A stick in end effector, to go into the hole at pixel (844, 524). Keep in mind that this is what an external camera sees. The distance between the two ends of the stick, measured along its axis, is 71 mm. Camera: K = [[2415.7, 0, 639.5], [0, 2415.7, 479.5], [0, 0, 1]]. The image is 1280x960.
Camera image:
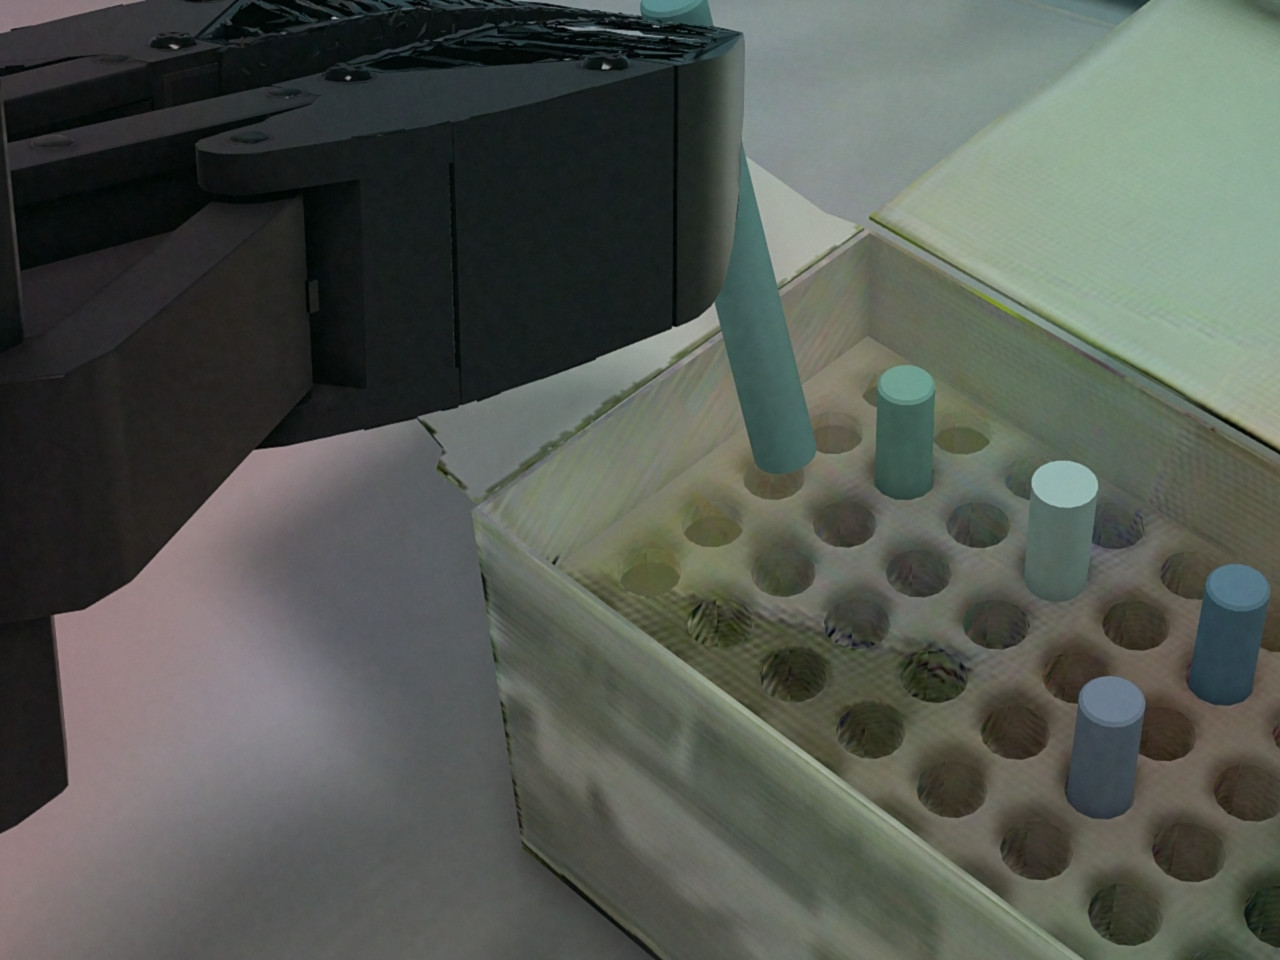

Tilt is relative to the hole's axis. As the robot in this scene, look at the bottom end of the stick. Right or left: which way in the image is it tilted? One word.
right
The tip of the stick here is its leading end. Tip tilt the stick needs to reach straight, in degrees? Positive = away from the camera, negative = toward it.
+5°
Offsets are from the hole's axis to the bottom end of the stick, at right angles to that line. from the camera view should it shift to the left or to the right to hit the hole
to the right
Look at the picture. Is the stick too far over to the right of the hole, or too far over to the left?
left
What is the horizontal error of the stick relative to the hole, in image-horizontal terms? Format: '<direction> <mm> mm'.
left 8.1 mm
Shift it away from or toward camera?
Away
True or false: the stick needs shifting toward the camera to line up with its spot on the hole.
False
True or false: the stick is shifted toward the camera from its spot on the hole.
True
